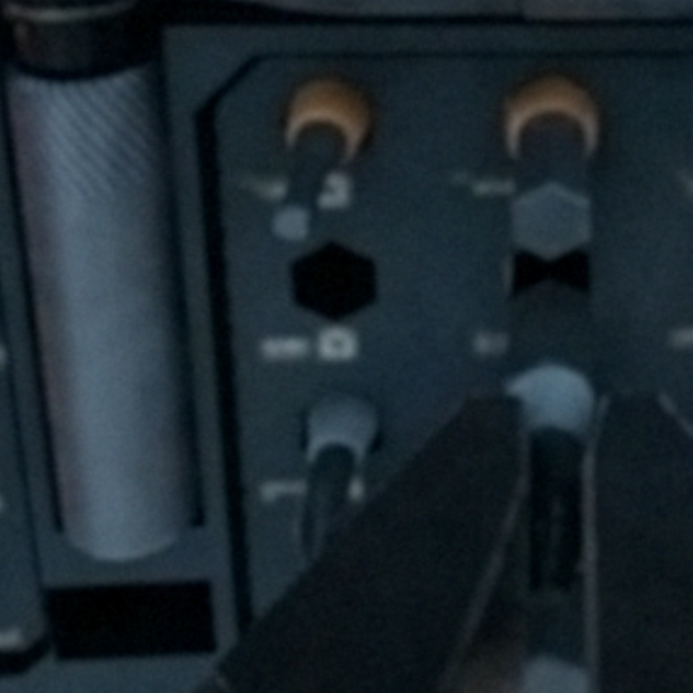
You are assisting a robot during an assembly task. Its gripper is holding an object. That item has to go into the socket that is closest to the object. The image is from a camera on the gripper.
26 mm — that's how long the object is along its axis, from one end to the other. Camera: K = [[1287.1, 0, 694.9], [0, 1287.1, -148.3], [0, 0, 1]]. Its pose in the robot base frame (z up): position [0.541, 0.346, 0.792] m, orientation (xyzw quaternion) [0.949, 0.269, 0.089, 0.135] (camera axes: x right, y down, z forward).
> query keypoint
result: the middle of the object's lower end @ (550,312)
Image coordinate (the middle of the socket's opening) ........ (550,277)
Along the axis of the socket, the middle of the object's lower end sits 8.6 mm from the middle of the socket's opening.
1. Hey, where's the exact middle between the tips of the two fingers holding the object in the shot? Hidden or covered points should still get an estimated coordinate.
(553,488)
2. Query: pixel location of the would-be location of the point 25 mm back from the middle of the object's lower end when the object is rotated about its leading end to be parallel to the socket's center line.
(546,582)
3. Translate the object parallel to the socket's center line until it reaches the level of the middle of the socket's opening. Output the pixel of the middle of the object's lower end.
(551,247)
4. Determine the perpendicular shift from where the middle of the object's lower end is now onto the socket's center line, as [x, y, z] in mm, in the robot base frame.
[1.4, -2.6, 0.0]
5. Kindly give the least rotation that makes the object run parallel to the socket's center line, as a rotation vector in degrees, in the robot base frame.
[-1, -1, 0]
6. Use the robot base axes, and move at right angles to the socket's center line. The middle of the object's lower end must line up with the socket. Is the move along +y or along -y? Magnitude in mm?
-y, 3 mm
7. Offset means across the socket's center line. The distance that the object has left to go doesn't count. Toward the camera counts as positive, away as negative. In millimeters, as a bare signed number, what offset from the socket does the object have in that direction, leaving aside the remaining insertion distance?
3
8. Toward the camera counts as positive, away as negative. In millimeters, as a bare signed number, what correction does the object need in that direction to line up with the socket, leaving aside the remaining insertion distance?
-3
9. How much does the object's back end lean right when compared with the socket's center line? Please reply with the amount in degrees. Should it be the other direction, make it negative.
0
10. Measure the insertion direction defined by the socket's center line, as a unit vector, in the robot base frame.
[0.00, 0.00, -1.00]
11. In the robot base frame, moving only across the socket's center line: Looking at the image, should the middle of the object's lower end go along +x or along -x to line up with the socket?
+x
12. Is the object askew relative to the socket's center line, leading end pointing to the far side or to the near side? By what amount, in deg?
near side, 1 deg
